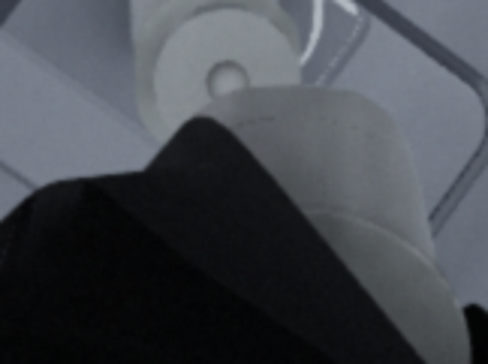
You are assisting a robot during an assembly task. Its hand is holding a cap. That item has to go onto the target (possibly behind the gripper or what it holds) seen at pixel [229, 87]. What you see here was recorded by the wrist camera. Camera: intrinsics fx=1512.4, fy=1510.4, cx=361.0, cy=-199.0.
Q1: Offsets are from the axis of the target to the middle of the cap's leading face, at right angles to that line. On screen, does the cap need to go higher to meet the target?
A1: No

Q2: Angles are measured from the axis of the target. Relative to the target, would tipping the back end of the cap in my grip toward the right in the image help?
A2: Yes

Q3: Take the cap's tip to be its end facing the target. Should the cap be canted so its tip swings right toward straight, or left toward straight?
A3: Left

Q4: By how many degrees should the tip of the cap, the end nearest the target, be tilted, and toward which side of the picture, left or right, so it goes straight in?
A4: 7° to the left

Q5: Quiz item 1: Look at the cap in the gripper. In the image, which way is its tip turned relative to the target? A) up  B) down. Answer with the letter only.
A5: A
